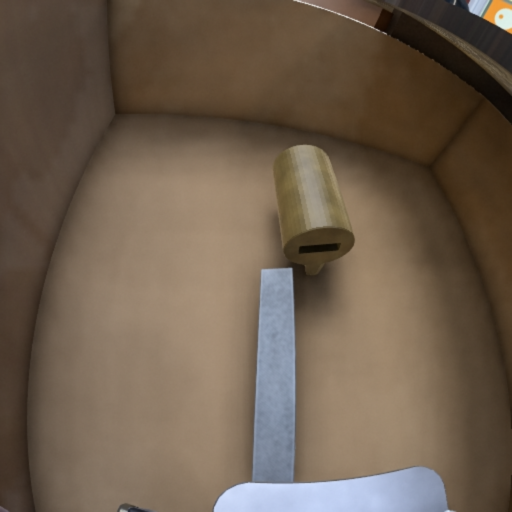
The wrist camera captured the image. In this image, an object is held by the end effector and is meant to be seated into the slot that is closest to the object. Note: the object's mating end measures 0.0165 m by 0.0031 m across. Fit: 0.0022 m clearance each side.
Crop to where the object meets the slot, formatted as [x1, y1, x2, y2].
[170, 190, 380, 400]
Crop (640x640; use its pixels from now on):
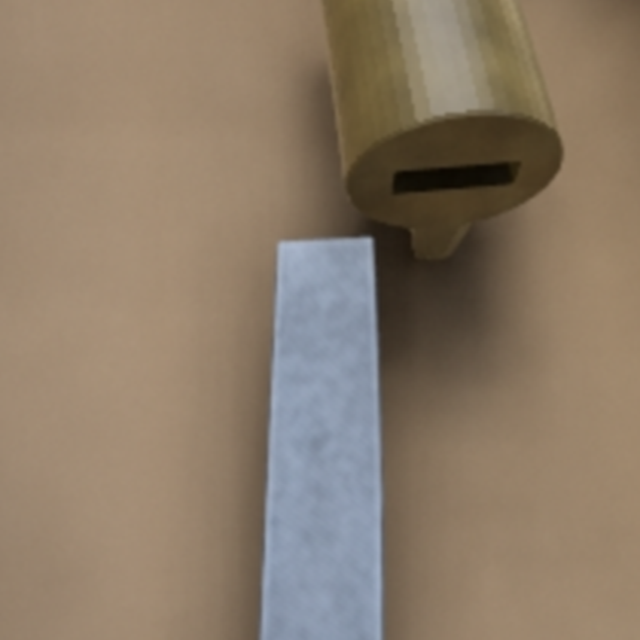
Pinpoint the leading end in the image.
(325, 242)
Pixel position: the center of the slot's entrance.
(456, 178)
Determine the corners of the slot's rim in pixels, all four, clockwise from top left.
(394, 171), (522, 161), (513, 184), (391, 194)
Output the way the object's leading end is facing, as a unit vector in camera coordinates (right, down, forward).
[0.03, -0.88, 0.48]
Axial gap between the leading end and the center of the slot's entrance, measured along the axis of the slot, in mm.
7.3 mm
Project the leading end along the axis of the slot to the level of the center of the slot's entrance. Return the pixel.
(321, 201)
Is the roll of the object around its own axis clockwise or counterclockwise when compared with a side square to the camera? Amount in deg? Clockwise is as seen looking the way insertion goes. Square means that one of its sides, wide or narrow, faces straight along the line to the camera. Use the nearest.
5.8 degrees counterclockwise
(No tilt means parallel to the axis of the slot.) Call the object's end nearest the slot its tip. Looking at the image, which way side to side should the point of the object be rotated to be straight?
Left
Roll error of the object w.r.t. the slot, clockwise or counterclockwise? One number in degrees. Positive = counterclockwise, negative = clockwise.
5.8
